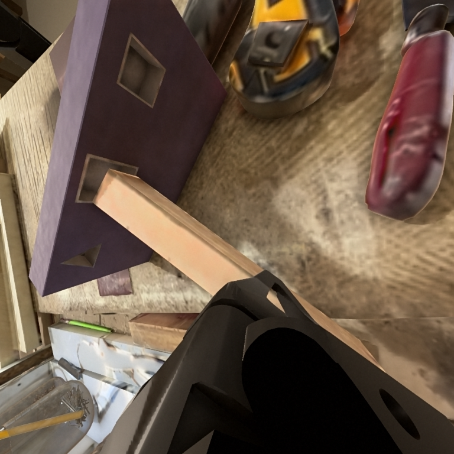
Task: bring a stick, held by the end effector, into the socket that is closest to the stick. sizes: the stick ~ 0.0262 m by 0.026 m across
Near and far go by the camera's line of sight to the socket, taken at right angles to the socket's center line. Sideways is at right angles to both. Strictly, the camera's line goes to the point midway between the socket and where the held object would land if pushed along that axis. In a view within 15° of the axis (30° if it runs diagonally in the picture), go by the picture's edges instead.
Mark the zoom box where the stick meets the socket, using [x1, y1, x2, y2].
[50, 100, 240, 290]
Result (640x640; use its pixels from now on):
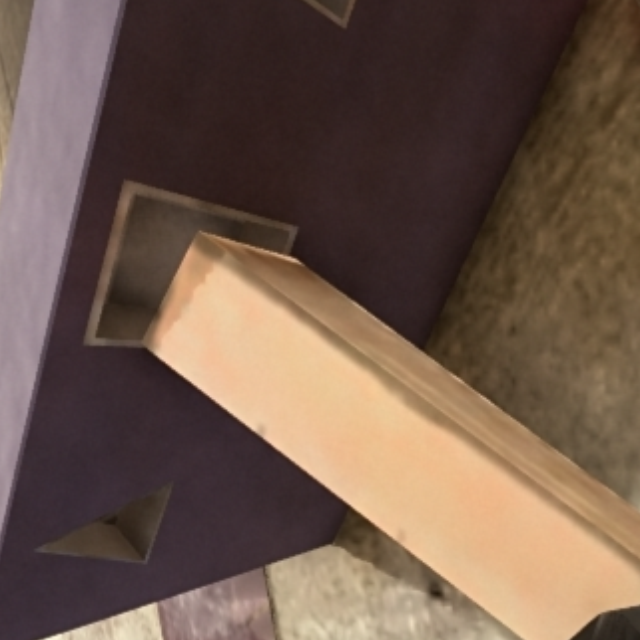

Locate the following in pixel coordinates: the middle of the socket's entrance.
(200, 280)

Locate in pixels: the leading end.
(224, 297)

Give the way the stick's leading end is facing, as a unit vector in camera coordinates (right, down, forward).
[-0.81, -0.59, 0.08]

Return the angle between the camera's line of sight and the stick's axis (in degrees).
51.5

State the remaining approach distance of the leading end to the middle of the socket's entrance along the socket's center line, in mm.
4.7 mm

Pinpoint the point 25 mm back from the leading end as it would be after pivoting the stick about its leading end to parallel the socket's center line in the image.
(294, 358)

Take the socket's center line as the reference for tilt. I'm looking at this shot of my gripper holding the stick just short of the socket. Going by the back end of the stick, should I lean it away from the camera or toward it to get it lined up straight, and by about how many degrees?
Toward the camera, 11.5°

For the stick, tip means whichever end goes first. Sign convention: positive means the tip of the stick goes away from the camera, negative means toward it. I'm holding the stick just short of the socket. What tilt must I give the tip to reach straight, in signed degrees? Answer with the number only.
11.5

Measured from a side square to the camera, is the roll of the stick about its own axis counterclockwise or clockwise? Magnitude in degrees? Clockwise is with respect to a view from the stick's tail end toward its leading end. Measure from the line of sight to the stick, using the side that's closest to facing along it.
22.6° counterclockwise

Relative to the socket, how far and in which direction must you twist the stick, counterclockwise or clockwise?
Twist it 7.8° counterclockwise.

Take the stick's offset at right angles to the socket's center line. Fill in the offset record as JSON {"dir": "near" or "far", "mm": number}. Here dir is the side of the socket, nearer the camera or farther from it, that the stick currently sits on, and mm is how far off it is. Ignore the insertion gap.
{"dir": "far", "mm": 2.9}

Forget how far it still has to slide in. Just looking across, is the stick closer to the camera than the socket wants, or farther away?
farther away
